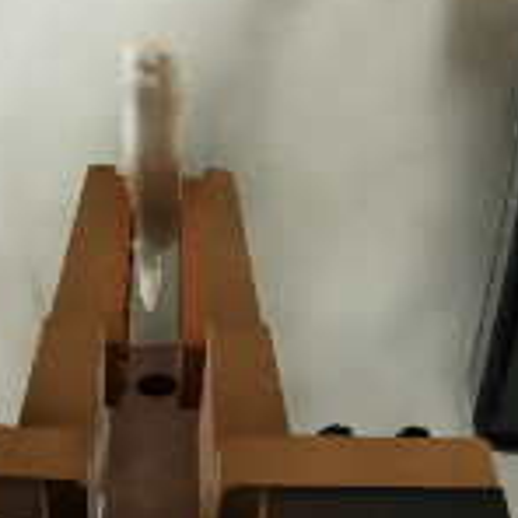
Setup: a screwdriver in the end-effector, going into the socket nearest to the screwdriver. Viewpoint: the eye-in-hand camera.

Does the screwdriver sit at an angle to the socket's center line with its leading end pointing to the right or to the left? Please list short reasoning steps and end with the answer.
Leading end at (149, 308)
50 mm back along its center line: (152, 88)
If it were straight, that would be at (105, 64)
The difference has a component of 41.3 px to the right
At about 7.74 px/mm, that's 41.3 / 7.74 = 5.3 mm
Its back end leans asin(5.3 / 50) = 6° that way, so its leading end points to the left
Final answer: left
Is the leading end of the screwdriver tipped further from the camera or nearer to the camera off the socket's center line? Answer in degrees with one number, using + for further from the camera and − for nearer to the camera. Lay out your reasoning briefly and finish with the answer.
If it were straight, the screwdriver would be seen about 41° from end-on
It's seen about 34° from end-on
Its back end leans 41 - 34 = 7° nearer to the camera, so its leading end points further from the camera
Final answer: 7
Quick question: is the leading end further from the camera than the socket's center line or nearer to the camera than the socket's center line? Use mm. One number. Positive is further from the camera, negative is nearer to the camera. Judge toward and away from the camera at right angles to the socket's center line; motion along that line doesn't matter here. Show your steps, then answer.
Leading end at (149, 308), socket at (156, 385)
Gap along the axis ≈ 9.1 mm
Pushed straight in, it lands at (155, 342)
Its miss has a component of 42.2 px further from the camera
Scale that way ≈ 4.66 px/mm
Offset = 42.2 / 4.66 = 9.1 mm
Final answer: 9.1
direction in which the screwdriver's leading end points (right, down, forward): [-0.02, 0.56, 0.83]
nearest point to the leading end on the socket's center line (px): (149, 352)
